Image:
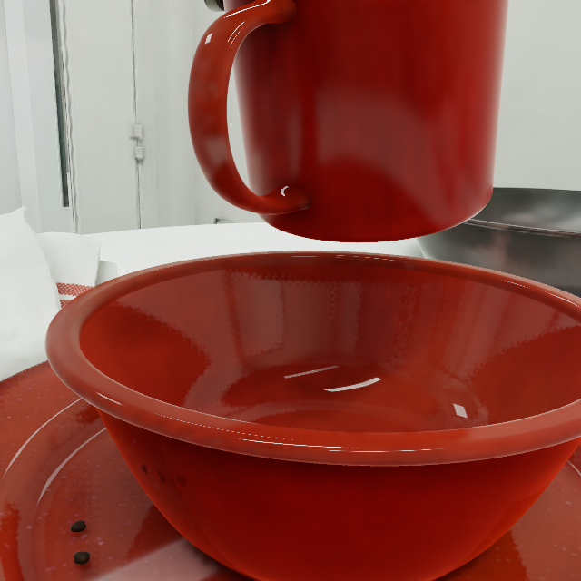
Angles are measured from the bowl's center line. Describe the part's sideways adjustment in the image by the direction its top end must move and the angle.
Right, 5°

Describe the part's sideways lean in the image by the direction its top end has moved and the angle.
Left, 5°

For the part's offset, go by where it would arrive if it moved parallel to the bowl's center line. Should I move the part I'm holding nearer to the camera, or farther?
I should move it nearer.

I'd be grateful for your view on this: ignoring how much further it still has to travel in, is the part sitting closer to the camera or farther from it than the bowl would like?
farther

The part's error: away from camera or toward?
Away from the camera.

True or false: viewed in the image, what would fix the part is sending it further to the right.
False

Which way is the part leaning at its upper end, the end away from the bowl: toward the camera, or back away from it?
Toward the camera

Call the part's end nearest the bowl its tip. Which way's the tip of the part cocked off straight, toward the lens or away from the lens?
Away
